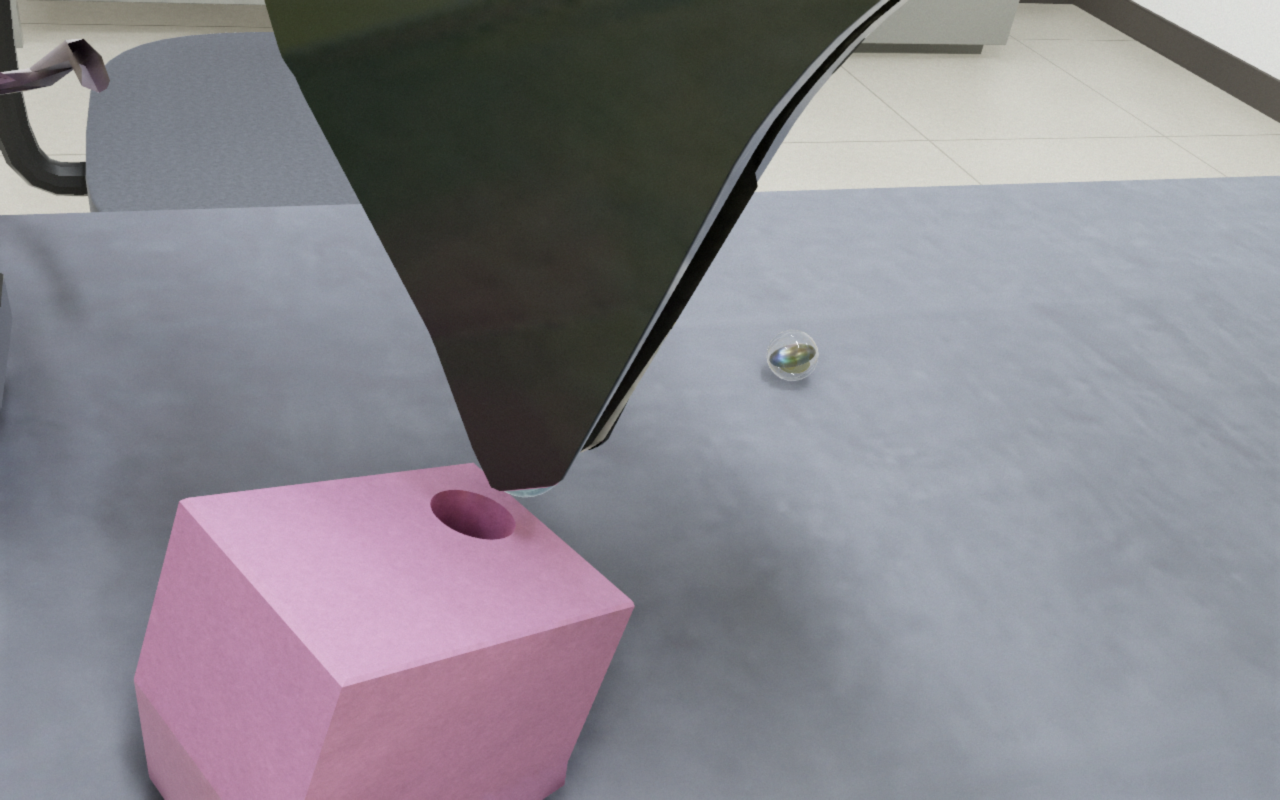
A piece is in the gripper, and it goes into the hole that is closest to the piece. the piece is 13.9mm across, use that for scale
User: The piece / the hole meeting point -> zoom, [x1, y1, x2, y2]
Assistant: [300, 340, 580, 620]
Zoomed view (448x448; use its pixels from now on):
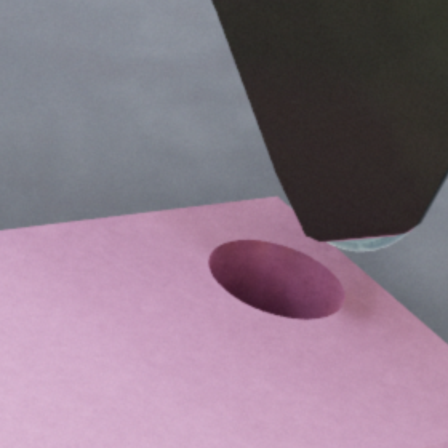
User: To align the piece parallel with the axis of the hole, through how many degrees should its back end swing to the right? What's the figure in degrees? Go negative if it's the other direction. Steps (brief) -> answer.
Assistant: Leading end at (349, 244)
10 mm back along its center line: (366, 156)
If it were straight, that would be at (380, 162)
The difference has a component of 14.9 px to the left
At about 9.8 px/mm, that's 14.9 / 9.8 = 1.5 mm
Its back end leans asin(1.5 / 10) = 9° that way, so its leading end points to the right
Answer: 9
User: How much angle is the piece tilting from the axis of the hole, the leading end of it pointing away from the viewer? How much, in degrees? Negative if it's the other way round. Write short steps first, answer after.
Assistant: If it were straight, the piece would be seen about 63° from end-on
It's seen about 66° from end-on
Its back end leans 66 - 63 = 3° away from the viewer, so its leading end points toward the viewer
Answer: -3
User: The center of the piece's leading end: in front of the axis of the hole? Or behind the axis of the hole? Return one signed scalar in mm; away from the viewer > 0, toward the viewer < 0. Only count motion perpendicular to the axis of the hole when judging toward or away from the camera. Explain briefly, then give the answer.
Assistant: Leading end at (349, 244), hole at (277, 278)
Gap along the axis ≈ 4.4 mm
Pushed straight in, it lands at (336, 279)
Its miss has a component of 19.0 px away from the viewer
Scale that way ≈ 4.62 px/mm
Offset = 19.0 / 4.62 = 4.1 mm
Answer: 4.1
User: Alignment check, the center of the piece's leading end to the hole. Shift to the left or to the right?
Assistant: Left
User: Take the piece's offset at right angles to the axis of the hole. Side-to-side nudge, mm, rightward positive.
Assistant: -5.8 mm
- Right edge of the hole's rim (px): (344, 302)
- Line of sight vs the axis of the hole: 61°
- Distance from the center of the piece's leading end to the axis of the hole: 7.1 mm
